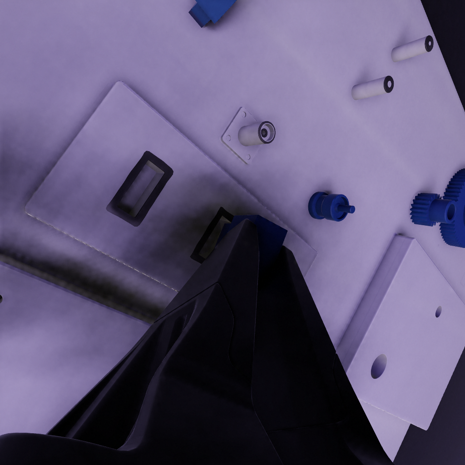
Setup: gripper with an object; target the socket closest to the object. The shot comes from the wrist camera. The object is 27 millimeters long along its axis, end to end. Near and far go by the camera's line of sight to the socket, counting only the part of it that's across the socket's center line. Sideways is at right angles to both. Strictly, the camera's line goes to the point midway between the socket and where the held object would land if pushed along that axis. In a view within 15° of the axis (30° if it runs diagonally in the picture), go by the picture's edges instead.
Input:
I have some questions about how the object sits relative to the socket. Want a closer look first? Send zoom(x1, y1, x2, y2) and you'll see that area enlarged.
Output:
zoom(170, 190, 290, 310)
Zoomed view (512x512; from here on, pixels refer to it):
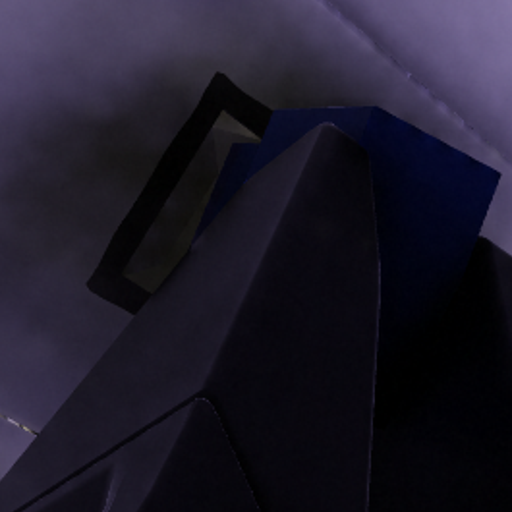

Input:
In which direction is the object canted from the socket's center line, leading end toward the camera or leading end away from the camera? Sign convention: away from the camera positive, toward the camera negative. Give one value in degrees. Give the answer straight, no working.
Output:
8

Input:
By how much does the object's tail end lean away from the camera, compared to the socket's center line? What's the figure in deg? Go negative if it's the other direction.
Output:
-8

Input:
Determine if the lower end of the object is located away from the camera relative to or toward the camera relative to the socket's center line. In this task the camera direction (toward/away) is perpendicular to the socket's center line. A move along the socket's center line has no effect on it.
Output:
Toward

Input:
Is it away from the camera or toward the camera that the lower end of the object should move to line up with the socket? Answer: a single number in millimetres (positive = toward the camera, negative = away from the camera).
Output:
-1.4

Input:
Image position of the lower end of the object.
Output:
x=234, y=244

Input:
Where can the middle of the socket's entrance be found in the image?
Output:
x=210, y=214

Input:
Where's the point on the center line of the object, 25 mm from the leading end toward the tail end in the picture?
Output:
x=376, y=270

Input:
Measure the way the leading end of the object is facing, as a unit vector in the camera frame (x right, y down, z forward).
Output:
[-0.43, -0.03, 0.90]

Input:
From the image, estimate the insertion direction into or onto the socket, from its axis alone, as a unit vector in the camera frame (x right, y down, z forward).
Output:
[-0.52, -0.17, 0.84]

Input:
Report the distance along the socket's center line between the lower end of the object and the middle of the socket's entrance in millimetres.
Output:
8.2 mm

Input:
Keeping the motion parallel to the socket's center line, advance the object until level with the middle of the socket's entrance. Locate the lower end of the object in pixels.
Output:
x=191, y=225
